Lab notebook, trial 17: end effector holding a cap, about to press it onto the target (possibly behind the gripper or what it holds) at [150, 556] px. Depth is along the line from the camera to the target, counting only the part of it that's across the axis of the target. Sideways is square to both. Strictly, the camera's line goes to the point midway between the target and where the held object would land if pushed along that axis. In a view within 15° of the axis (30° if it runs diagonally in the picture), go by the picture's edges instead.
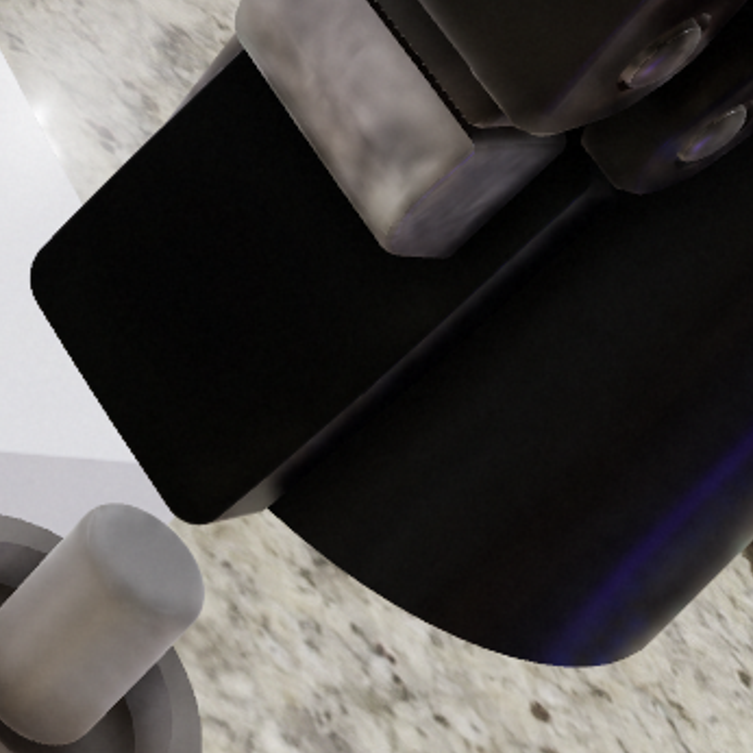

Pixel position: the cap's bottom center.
(391, 390)
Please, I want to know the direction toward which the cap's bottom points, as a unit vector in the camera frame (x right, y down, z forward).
[-0.52, 0.73, 0.43]
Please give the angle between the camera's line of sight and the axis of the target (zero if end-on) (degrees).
56°
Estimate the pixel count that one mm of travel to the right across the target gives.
12.9
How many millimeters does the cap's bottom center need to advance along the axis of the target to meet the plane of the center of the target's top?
24 mm
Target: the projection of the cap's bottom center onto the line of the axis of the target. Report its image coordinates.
(337, 358)
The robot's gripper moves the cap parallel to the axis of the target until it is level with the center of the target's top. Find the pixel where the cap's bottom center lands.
(202, 586)
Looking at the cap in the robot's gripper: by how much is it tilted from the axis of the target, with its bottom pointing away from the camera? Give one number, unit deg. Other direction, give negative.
-1
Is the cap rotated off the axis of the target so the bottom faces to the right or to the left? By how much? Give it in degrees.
Right, 3°
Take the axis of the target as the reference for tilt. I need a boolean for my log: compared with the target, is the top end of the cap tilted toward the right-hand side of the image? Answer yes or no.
no
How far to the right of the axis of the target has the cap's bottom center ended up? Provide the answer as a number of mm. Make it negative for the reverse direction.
+5
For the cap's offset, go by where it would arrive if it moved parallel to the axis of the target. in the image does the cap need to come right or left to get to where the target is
left
